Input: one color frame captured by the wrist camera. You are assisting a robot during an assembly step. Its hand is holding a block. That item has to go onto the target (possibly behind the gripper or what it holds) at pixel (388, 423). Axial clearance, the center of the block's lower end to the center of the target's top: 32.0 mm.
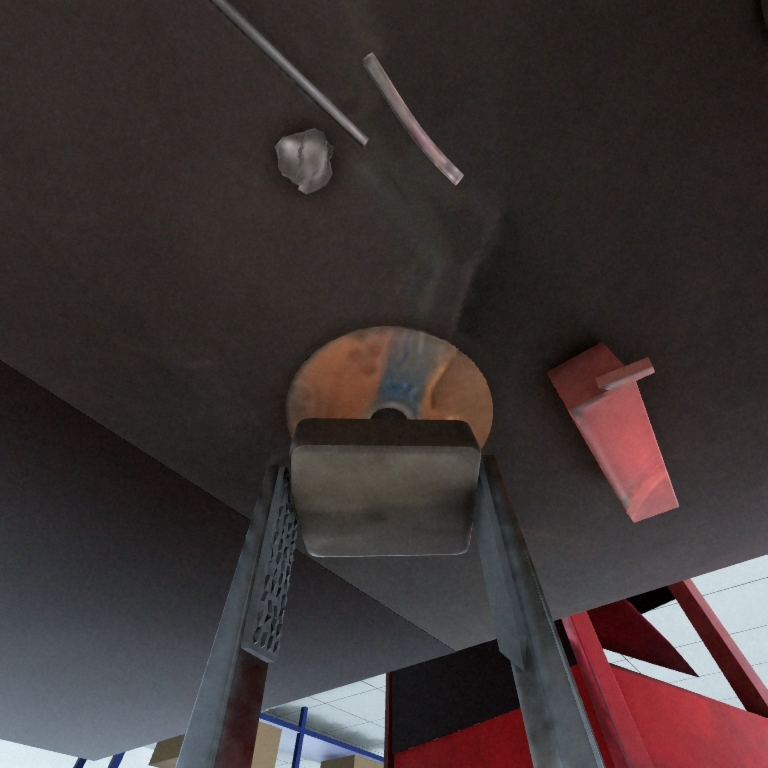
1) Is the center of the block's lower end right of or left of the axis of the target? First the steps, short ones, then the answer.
Leading end at (383, 479), target at (388, 423)
Gap along the axis ≈ 32.0 mm
Pushed straight on, it lands at (384, 424)
Its miss has a component of 3.6 px left
Scale that way ≈ 2.24 px/mm
Offset = 3.6 / 2.24 = 1.6 mm
Final answer: left

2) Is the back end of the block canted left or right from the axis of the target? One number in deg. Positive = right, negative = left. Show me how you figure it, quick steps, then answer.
Leading end at (383, 479)
10 mm back along its center line: (383, 501)
If it were straight, that would be at (382, 501)
The difference has a component of 0.8 px right
At about 2.91 px/mm, that's 0.8 / 2.91 = 0.3 mm
Its back end leans asin(0.3 / 10) = 2° that way, so its leading end points left
Final answer: +2

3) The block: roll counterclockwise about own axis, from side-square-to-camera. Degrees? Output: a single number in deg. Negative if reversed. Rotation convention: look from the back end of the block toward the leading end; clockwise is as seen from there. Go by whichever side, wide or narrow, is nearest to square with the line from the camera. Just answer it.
+1

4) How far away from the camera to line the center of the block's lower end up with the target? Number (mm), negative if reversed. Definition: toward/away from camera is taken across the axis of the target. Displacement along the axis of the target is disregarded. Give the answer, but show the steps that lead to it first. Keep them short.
Leading end at (383, 479), target at (388, 423)
Gap along the axis ≈ 32.0 mm
Pushed straight on, it lands at (384, 424)
Its miss has a component of 0.6 px farther from the camera
Scale that way ≈ 1.76 px/mm
Offset = 0.6 / 1.76 = 0.3 mm
Final answer: -0.3

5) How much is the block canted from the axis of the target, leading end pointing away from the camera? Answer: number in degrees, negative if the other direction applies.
-1
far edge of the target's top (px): (386, 493)
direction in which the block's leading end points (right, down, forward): [-0.01, -0.55, 0.83]
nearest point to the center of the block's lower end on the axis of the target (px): (387, 478)
